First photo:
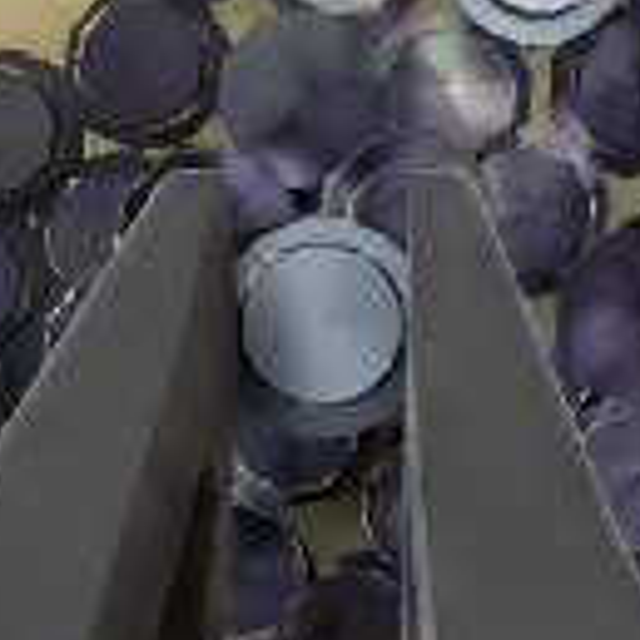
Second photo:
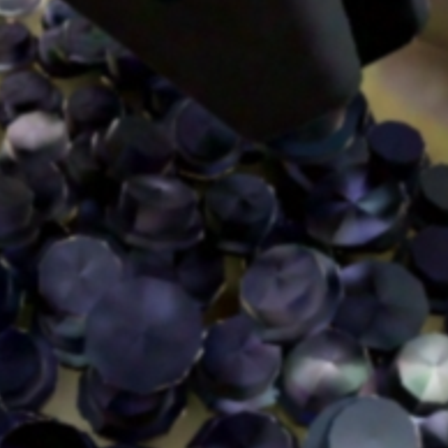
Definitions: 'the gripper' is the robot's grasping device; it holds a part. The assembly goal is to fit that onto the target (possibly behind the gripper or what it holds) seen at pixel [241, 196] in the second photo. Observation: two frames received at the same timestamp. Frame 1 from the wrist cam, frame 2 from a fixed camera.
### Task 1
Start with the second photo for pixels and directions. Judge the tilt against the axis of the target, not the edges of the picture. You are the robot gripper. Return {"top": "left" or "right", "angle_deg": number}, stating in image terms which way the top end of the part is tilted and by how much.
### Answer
{"top": "right", "angle_deg": 6}
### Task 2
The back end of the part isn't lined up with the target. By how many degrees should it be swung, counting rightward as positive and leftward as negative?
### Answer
-6°
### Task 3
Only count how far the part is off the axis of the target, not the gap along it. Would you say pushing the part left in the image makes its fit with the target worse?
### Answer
No
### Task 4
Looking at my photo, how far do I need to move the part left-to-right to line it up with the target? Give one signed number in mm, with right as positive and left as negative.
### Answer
-5 mm
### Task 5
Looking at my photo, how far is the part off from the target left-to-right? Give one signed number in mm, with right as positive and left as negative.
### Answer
+5 mm
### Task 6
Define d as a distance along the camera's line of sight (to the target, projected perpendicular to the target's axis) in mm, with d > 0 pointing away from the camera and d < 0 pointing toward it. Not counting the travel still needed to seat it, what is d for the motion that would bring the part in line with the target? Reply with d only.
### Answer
8
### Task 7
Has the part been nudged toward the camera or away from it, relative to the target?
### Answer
Toward it
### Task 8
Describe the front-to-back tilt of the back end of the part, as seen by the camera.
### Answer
Leaning toward the camera
